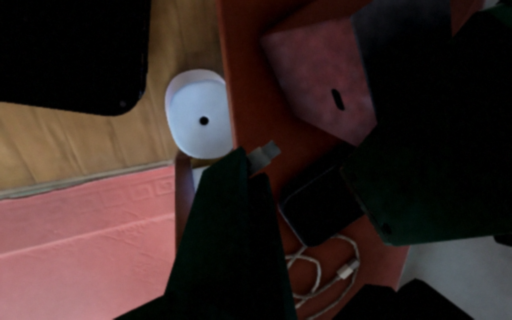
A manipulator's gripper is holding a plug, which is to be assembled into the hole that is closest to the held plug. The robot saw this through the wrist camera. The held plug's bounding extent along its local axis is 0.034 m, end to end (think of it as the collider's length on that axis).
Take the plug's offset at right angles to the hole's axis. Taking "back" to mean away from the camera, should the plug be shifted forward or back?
forward
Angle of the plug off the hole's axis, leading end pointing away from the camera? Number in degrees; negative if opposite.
-13
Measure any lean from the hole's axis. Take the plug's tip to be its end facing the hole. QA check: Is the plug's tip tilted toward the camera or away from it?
The tip is tilted 13° toward the camera.
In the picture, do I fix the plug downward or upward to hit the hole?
Fix it upward in the picture.
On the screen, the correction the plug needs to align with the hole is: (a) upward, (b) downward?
(a) upward
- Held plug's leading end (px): [277, 146]
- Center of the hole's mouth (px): [337, 99]
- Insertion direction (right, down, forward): [0.82, -0.57, 0.04]
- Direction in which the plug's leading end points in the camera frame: [0.80, -0.56, -0.19]
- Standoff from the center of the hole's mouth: 35.3 mm
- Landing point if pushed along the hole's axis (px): [336, 105]
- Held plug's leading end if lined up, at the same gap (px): [276, 142]
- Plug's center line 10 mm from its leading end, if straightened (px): [260, 157]
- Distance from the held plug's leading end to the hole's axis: 4.8 mm
